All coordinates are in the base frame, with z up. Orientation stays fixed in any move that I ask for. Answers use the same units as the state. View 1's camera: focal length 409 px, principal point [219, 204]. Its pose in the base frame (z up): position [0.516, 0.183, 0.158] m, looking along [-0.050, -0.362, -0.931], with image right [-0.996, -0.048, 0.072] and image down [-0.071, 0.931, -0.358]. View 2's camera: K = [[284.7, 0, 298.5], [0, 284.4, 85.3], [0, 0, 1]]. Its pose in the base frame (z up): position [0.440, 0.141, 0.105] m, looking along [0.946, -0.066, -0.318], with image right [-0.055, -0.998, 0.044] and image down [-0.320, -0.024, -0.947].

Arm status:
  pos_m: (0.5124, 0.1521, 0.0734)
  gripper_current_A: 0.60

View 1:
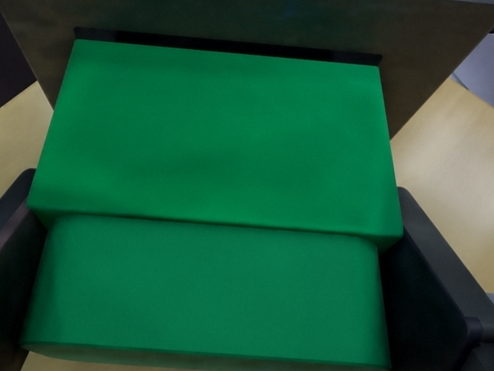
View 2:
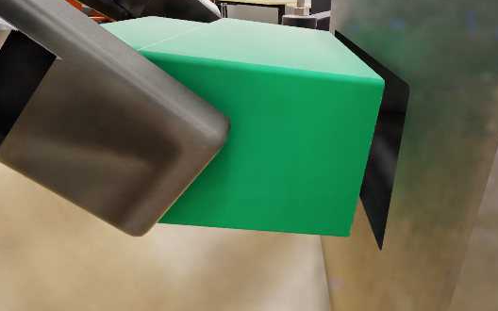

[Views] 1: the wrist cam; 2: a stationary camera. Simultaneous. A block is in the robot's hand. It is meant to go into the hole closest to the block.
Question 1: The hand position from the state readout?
(0.5124, 0.1521, 0.0734)
